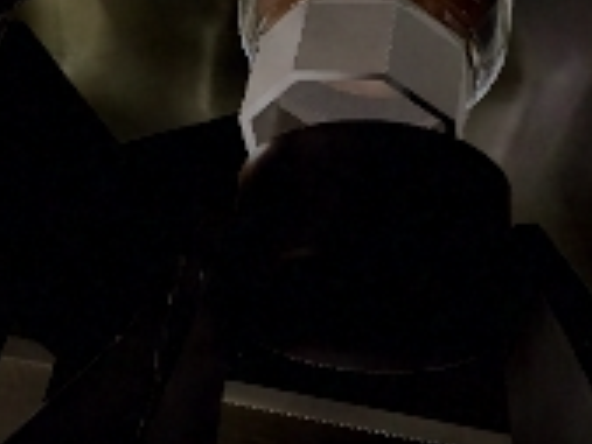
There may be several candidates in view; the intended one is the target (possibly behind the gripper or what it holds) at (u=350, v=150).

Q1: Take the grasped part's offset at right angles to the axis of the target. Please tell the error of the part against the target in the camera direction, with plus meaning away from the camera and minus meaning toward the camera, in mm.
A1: +3 mm
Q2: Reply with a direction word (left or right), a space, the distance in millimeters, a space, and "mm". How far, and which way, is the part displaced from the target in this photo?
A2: right 4 mm
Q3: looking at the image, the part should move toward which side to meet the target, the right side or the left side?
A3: the left side
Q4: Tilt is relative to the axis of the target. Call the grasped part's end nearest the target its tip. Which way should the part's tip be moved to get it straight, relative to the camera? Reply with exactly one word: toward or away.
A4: away
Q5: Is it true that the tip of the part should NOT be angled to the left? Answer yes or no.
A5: yes
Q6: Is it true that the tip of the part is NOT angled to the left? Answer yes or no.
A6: no
